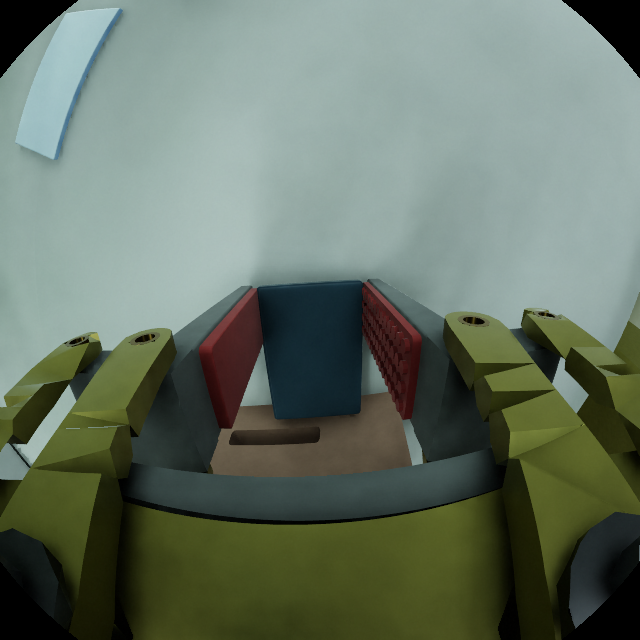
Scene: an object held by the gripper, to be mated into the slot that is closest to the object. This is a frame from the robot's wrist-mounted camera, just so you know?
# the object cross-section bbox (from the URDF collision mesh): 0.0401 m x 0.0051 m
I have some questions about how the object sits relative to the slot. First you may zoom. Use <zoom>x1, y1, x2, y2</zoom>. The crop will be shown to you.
<zoom>120, 220, 430, 530</zoom>
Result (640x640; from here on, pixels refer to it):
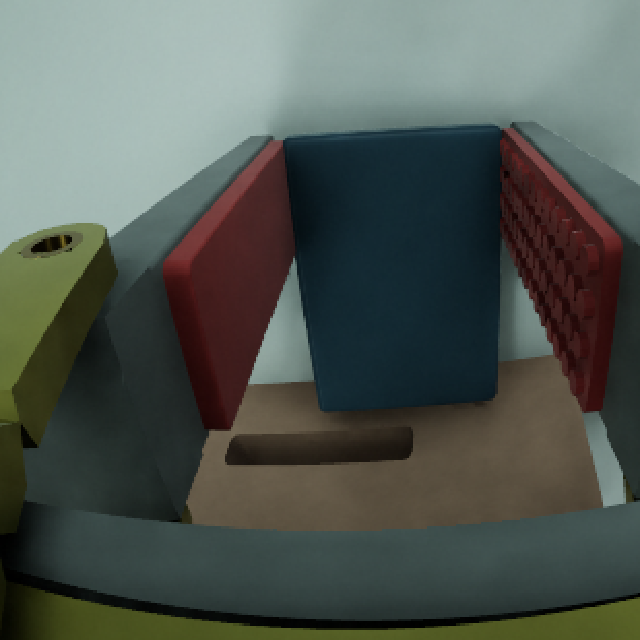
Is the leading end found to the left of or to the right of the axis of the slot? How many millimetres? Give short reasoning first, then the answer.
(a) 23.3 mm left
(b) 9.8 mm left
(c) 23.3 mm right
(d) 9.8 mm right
Leading end at (408, 402), slot at (315, 447)
Gap along the axis ≈ 3.2 mm
Pushed straight in, it lands at (410, 412)
Its miss has a component of 101.9 px right
Scale that way ≈ 4.37 px/mm
Offset = 101.9 / 4.37 = 23.3 mm
So: c
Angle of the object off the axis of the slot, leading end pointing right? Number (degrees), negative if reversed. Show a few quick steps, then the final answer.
Leading end at (408, 402)
50 mm back along its center line: (394, 193)
If it were straight, that would be at (356, 210)
The difference has a component of 44.7 px right
At about 5.41 px/mm, that's 44.7 / 5.41 = 8.3 mm
Its tail end leans asin(8.3 / 50) = 10° that way, so its leading end points left
So: -10
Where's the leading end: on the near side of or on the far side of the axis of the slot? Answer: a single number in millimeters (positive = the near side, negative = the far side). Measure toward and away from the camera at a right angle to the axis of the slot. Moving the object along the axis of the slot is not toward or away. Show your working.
Leading end at (408, 402), slot at (315, 447)
Gap along the axis ≈ 3.2 mm
Pushed straight in, it lands at (410, 412)
Its miss has a component of 2.7 px to the far side
Scale that way ≈ 3.17 px/mm
Offset = 2.7 / 3.17 = 0.9 mm
So: -0.9
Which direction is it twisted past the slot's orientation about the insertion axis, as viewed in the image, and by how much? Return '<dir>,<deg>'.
counterclockwise,7
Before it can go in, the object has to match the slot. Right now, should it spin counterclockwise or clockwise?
clockwise
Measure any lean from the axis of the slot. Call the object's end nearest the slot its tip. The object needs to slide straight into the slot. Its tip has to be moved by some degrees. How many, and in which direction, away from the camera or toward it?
4 degrees, away from the camera.
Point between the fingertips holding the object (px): (394, 189)
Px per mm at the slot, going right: 4.4
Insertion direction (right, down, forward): [0.18, 0.88, 0.45]
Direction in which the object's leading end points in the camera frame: [0.05, 0.94, 0.34]
